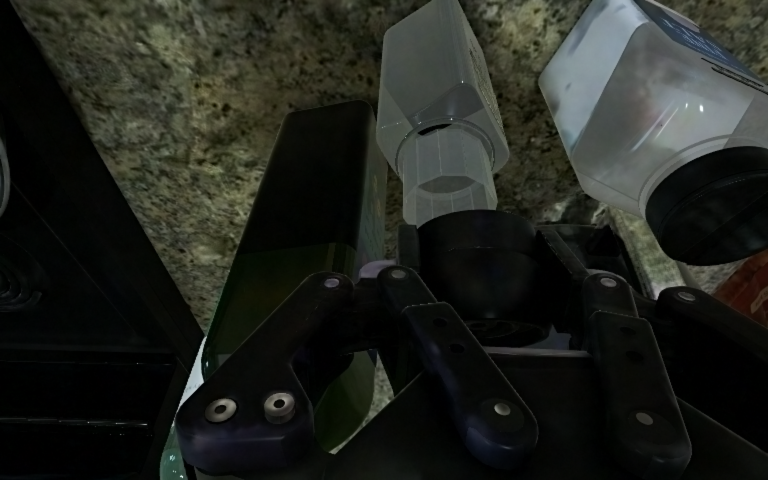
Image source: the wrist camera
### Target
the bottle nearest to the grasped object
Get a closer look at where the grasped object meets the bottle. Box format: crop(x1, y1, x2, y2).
crop(350, 100, 630, 380)
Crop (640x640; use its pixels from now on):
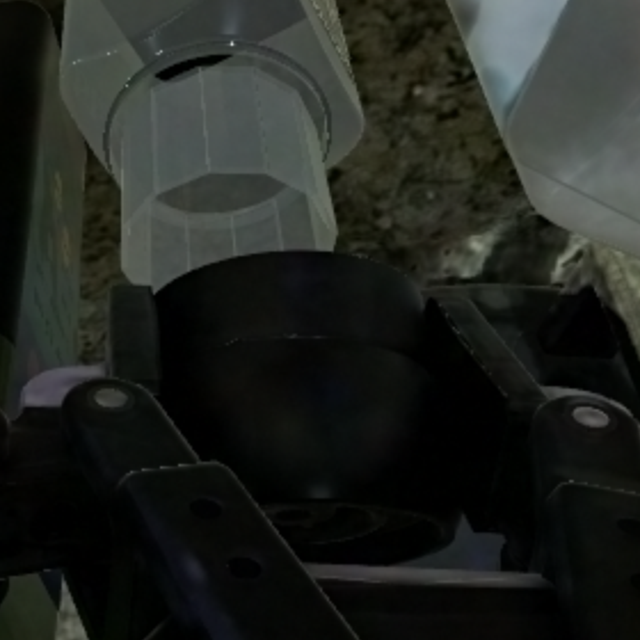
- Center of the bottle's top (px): (226, 250)
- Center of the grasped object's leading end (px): (278, 317)
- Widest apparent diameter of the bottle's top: 216 px
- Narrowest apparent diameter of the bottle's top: 154 px
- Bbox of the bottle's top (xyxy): [120, 167, 335, 322]
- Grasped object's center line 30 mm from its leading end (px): (291, 486)
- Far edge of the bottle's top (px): (236, 322)
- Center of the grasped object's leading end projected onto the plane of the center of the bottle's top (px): (266, 230)
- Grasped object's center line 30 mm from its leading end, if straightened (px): (298, 462)
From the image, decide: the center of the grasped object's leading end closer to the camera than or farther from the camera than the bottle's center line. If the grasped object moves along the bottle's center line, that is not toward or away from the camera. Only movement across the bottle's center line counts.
Closer
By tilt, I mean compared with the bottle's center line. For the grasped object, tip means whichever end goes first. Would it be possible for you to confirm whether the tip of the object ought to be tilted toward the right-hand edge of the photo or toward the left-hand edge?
It ought to be tilted toward the left-hand edge.
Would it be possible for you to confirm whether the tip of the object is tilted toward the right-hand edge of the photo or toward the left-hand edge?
It is tilted toward the right-hand edge.
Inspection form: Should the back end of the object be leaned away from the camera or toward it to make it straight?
The back end should be leaned 17° toward the camera.
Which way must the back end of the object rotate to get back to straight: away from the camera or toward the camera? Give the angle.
Toward the camera, 17°
